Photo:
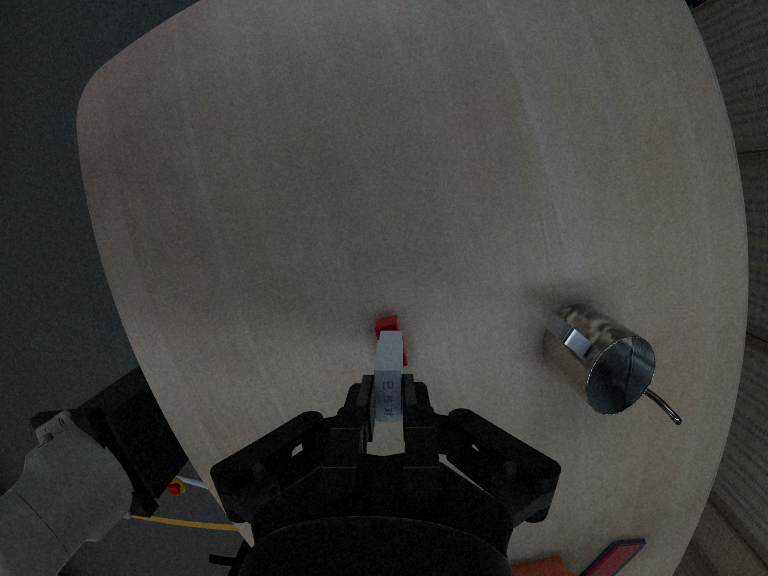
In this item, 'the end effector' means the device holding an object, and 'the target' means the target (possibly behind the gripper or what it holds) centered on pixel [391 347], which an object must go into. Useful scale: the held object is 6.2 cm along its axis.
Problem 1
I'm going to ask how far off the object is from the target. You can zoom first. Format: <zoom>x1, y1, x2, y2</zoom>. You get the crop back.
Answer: <zoom>330, 280, 470, 420</zoom>
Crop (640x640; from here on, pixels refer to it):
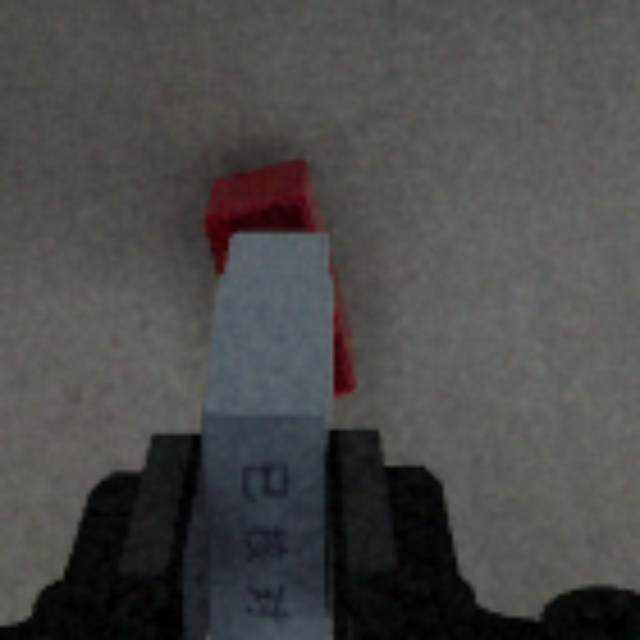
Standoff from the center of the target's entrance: 20.0 mm
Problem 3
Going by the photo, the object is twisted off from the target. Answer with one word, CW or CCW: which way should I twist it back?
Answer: CCW
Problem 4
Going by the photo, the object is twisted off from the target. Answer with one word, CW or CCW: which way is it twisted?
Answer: CW
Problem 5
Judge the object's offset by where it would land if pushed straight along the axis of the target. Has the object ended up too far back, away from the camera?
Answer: No
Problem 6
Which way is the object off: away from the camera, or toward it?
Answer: toward
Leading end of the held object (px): [281, 336]
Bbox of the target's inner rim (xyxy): [208, 200, 350, 409]
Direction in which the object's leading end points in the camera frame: [0.05, -0.22, 0.98]
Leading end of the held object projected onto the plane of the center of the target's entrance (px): [284, 289]
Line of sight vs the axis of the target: 22°
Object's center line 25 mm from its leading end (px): [276, 405]
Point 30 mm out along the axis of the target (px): [275, 381]
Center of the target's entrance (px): [280, 307]
